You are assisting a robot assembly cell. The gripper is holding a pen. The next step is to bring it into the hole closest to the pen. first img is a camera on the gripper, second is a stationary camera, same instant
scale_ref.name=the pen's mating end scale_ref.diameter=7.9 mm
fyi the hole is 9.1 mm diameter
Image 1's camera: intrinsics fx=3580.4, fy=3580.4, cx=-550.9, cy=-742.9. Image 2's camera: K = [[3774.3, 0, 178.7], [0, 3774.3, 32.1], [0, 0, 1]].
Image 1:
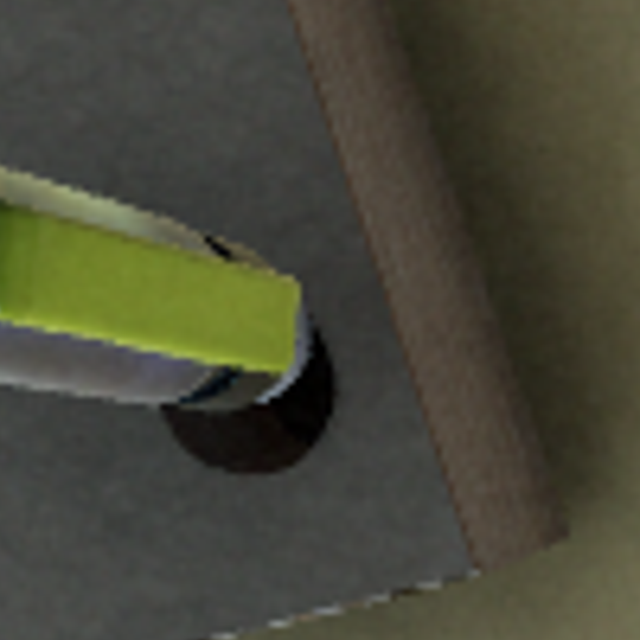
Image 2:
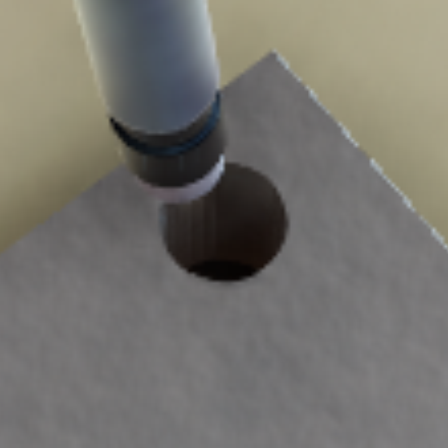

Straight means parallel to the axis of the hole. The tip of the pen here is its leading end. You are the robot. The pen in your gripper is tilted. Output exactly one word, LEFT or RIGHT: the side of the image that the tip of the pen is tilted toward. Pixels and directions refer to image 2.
RIGHT
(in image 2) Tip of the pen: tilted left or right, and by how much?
Right by 4°
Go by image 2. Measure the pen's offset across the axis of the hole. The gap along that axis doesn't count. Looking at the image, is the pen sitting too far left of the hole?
Yes
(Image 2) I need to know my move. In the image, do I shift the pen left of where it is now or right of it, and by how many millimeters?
Right of it, 3 mm
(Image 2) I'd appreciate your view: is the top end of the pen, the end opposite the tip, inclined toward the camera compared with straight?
Yes
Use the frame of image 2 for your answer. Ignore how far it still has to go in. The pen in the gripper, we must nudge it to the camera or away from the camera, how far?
To the camera, 1 mm.
